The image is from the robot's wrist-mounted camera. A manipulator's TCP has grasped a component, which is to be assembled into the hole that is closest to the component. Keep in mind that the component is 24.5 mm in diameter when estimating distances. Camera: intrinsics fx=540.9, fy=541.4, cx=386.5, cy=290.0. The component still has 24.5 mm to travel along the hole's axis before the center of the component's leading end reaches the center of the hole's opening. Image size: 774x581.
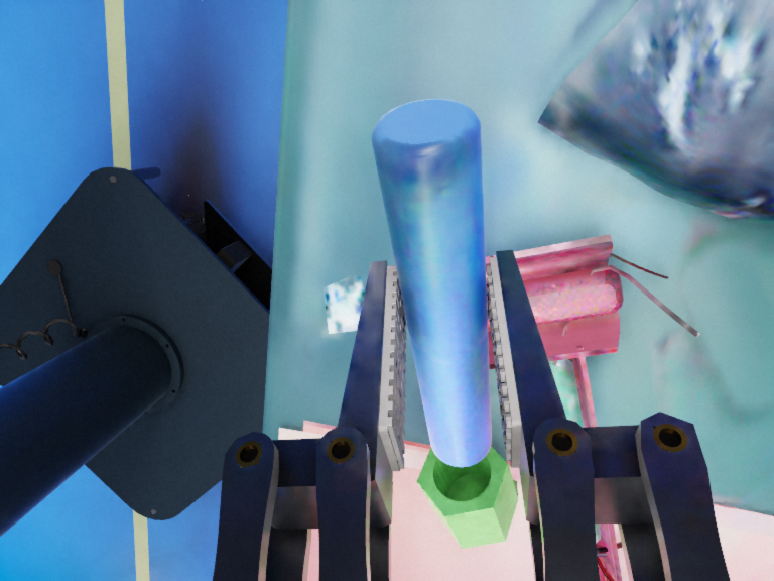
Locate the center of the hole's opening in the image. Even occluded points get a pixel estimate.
[461, 472]
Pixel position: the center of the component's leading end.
[460, 441]
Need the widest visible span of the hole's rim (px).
59 px
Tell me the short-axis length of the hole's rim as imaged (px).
56 px
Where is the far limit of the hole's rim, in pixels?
[451, 447]
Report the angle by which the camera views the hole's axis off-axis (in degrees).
25.2°
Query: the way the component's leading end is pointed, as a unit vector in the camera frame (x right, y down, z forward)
[0.15, 0.70, 0.70]
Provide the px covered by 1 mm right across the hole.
2.3
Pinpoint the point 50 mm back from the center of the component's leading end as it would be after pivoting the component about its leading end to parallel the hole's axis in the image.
[434, 374]
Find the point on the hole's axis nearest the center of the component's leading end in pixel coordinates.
[451, 447]
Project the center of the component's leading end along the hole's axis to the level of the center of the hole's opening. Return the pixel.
[470, 466]
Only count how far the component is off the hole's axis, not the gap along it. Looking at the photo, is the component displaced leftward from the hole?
No
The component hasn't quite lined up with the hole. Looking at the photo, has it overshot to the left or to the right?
It has overshot to the right.
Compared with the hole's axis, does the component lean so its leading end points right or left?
left
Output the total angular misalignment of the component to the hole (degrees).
7.4°
